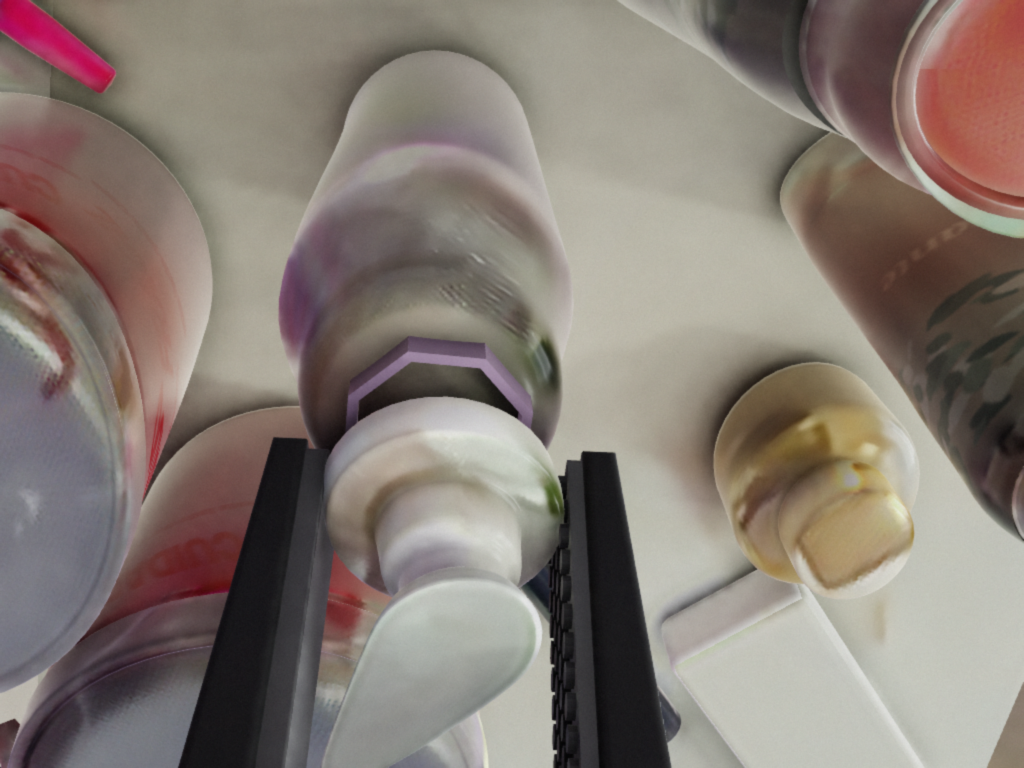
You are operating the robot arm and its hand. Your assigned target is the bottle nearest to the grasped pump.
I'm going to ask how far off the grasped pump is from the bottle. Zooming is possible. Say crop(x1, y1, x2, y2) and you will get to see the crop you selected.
crop(110, 248, 630, 768)
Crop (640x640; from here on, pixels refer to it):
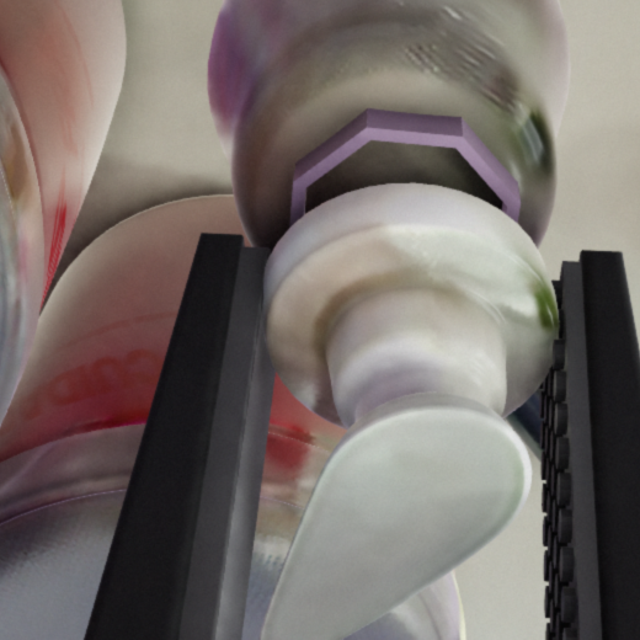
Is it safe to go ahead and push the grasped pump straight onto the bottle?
No. Tilt the grasped pump's tail end 11.4° towards the camera, pivoting on its leading end. Move the grasped pump 5.4 mm towards the camera. Then guide it straight on.
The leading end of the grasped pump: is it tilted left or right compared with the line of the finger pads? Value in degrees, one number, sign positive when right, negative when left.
-2.8
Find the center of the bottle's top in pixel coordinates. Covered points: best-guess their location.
[402, 234]
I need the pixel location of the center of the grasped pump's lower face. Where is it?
[406, 292]
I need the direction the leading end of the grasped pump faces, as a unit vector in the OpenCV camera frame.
[-0.06, -0.60, 0.80]
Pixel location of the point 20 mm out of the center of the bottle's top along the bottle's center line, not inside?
[404, 332]
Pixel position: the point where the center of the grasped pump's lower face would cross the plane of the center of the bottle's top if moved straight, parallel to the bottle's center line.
[406, 277]
